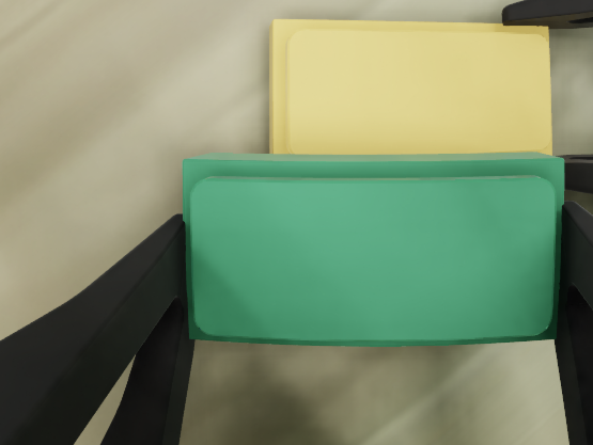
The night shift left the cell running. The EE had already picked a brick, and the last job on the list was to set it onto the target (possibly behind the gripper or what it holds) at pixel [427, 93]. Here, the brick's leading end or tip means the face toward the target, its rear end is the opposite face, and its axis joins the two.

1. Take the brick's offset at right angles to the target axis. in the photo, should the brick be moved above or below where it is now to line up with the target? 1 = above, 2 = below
1

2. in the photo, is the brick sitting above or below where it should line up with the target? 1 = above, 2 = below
2

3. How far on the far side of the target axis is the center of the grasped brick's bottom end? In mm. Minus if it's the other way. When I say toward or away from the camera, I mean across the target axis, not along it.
-7.2

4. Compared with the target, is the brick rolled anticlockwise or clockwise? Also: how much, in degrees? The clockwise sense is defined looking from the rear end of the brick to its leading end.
1° clockwise

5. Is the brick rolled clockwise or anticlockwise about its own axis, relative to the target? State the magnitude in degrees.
1° clockwise

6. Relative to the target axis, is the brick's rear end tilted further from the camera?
No

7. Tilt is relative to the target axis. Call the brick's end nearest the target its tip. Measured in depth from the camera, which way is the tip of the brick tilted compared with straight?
Away from the camera

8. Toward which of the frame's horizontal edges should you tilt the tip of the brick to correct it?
Toward the bottom edge

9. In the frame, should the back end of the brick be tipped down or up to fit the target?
up

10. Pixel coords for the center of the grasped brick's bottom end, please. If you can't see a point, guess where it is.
(373, 235)

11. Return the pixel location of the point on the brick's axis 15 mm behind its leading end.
(373, 252)

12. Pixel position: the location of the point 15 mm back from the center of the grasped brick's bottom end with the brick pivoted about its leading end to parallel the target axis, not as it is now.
(393, 250)

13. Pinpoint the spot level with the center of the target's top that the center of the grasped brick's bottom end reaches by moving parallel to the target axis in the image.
(363, 229)
